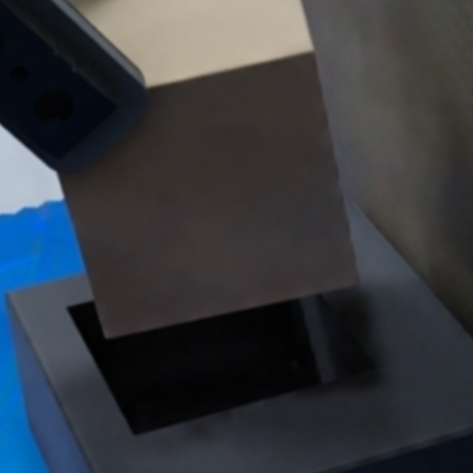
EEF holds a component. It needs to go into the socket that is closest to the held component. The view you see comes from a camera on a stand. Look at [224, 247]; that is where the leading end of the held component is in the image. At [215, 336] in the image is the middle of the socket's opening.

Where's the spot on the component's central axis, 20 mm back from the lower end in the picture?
[202, 159]

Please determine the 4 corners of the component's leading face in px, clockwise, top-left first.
[102, 213], [330, 163], [361, 285], [105, 340]

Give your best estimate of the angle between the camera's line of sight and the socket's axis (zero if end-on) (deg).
56°

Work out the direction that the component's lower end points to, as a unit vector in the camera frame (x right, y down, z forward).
[0.20, 0.81, 0.54]

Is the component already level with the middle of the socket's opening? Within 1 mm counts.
No

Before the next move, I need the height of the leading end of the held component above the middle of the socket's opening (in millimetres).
20.6 mm

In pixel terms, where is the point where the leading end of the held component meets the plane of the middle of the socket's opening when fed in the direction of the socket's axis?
[233, 333]

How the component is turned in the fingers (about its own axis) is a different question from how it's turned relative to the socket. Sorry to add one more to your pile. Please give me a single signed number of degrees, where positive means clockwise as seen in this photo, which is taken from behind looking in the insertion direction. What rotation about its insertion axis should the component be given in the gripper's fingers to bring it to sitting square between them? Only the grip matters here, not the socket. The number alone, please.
-3

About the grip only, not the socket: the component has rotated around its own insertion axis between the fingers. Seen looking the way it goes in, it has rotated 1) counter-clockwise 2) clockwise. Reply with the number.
2

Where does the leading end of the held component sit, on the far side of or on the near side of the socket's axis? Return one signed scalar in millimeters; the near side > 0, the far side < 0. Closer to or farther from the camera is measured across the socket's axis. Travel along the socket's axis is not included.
-0.2

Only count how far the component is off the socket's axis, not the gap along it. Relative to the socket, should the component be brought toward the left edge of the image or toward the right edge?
It should be brought toward the left edge.

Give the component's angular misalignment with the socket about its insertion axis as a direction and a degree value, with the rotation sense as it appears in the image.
clockwise 15 deg

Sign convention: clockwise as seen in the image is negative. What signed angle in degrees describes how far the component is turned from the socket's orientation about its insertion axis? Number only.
-15
